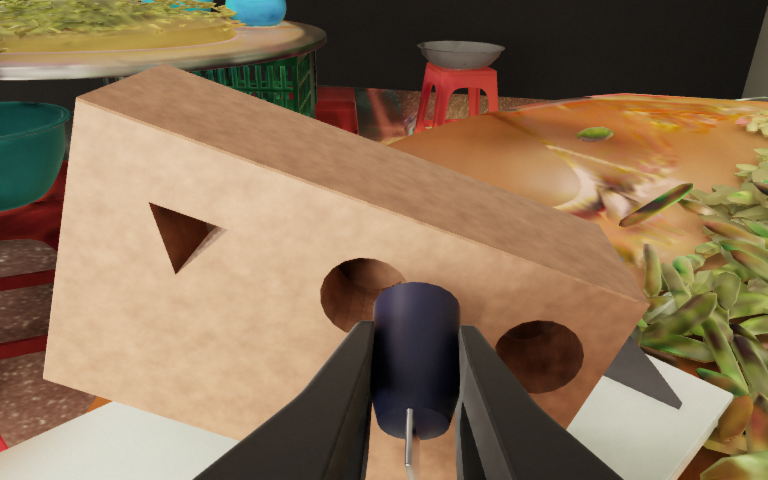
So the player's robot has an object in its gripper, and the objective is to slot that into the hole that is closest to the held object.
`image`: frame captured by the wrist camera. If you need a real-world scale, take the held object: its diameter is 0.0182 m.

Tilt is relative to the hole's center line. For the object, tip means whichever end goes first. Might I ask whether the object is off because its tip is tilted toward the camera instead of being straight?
Yes

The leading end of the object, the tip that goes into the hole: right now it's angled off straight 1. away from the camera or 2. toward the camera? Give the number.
2

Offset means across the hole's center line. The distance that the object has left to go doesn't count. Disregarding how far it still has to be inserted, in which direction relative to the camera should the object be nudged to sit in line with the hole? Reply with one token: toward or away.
away

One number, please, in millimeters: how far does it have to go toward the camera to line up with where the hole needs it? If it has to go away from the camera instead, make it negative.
-1 mm

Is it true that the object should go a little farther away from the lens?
Yes

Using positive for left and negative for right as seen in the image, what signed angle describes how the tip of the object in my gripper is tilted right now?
2°

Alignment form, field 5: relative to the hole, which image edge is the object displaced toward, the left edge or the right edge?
Right edge

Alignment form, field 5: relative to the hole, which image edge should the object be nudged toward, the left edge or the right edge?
Left edge

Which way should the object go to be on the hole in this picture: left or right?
left
